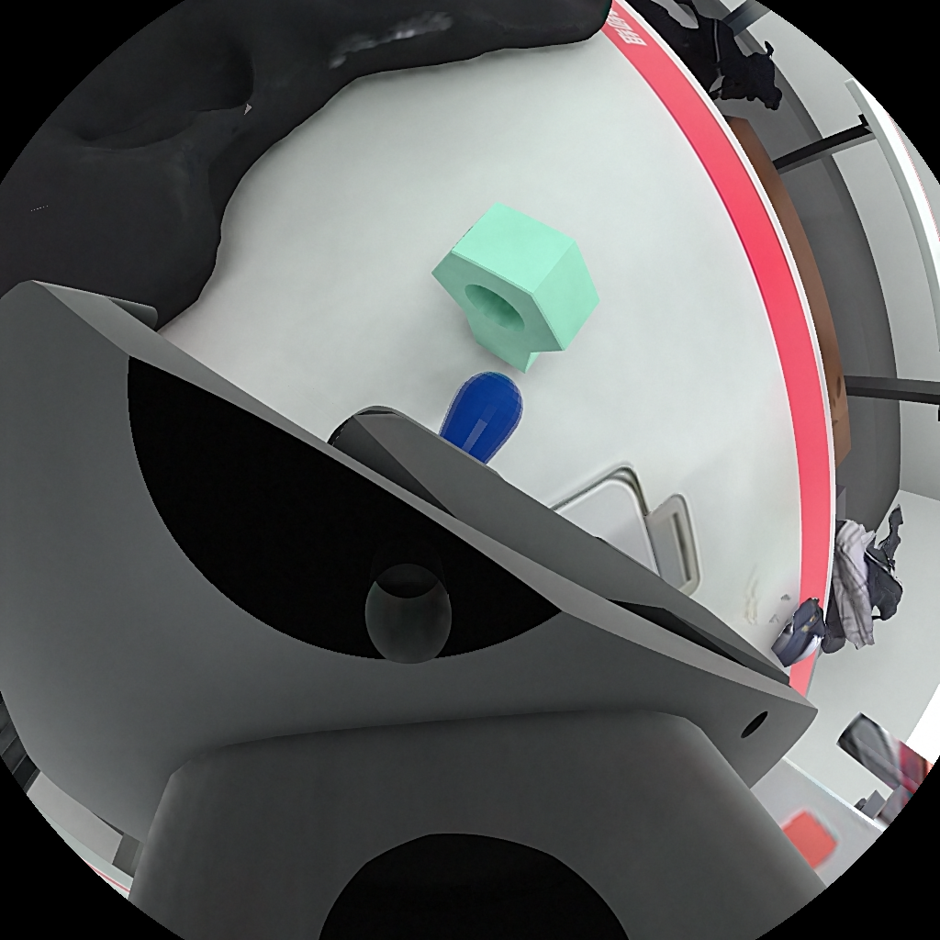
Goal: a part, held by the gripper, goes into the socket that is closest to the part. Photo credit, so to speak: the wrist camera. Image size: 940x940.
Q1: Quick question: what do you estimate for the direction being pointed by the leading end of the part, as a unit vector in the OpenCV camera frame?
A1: [0.51, -0.86, -0.03]
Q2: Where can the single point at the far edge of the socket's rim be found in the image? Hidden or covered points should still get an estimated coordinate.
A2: [489, 318]
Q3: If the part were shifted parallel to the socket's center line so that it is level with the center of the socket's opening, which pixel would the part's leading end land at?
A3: [533, 338]
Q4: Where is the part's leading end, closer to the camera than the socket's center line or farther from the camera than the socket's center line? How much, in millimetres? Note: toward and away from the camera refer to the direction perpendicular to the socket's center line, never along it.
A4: farther, 1.0 mm
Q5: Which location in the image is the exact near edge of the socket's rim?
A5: [500, 296]
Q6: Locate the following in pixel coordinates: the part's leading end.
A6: [506, 376]
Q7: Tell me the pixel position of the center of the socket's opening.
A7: [494, 308]
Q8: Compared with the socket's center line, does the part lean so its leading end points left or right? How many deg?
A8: left, 5°
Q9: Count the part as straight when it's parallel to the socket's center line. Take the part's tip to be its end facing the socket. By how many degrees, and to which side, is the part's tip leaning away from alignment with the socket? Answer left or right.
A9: 5 degrees, left
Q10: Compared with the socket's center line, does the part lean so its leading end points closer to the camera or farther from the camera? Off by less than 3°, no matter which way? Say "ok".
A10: ok
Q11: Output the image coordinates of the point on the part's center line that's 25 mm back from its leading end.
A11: [464, 446]
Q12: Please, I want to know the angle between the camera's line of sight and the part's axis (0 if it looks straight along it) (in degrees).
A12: 77°
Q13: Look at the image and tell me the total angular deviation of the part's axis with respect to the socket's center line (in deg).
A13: 5°
